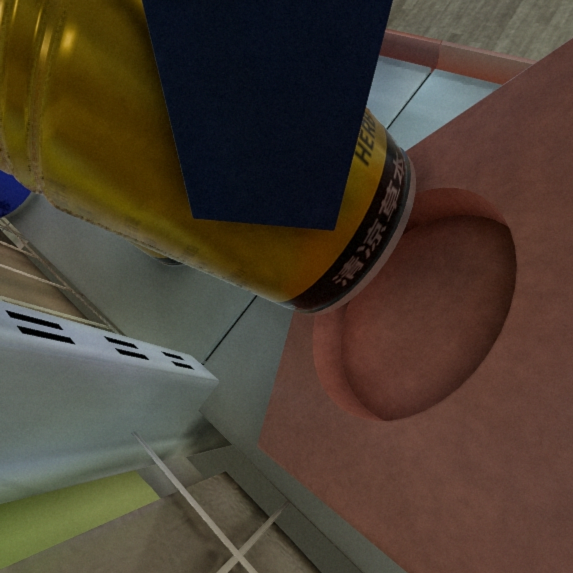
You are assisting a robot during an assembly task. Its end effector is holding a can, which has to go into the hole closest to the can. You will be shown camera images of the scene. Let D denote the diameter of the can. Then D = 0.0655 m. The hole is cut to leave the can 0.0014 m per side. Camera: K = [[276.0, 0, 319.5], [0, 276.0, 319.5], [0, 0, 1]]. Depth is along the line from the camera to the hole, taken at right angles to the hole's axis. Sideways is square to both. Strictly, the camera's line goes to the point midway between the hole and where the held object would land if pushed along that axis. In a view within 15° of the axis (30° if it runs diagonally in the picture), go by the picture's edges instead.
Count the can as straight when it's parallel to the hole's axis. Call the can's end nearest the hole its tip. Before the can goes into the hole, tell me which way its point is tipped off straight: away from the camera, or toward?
Away
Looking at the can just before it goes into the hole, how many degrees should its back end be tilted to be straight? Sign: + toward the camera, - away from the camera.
-2°
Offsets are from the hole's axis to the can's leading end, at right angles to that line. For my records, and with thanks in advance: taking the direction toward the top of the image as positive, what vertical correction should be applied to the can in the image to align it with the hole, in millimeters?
-10.3 mm
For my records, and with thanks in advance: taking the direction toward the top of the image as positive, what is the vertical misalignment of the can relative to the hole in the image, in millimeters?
+10.3 mm
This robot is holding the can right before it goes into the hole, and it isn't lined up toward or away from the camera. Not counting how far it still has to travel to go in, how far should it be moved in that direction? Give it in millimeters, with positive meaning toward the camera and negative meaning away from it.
+32.8 mm
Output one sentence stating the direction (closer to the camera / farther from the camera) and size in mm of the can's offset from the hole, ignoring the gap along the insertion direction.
The can is 32.8 mm farther from the camera.
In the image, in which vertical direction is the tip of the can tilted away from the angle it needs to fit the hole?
Down
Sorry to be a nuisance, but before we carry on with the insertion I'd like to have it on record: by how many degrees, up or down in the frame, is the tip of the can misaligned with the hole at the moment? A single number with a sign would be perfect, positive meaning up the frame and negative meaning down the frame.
-2°
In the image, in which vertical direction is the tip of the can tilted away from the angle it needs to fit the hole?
Down
